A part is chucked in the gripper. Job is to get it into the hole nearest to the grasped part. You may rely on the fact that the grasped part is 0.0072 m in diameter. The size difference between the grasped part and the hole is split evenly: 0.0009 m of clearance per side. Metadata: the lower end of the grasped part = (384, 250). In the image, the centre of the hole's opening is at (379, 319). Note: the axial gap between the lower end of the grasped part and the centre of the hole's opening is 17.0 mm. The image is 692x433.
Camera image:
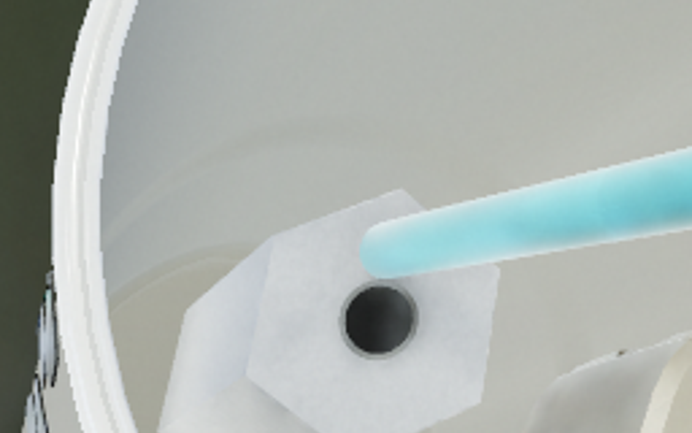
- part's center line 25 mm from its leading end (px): (457, 235)
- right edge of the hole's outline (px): (412, 323)
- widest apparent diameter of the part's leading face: 59 px
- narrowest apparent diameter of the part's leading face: 54 px
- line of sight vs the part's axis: 19°
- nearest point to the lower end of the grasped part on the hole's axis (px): (418, 295)
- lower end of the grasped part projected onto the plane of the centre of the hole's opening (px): (347, 276)

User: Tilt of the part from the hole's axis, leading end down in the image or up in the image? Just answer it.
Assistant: up

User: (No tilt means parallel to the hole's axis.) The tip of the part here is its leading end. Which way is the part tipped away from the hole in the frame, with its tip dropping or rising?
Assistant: rising

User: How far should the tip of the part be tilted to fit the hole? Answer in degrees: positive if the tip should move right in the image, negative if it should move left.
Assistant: +4°

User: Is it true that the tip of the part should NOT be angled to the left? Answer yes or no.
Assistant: yes

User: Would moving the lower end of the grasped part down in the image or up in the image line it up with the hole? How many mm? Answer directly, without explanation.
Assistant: down, 5 mm

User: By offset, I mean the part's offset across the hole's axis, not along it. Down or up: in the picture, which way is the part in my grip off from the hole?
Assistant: up
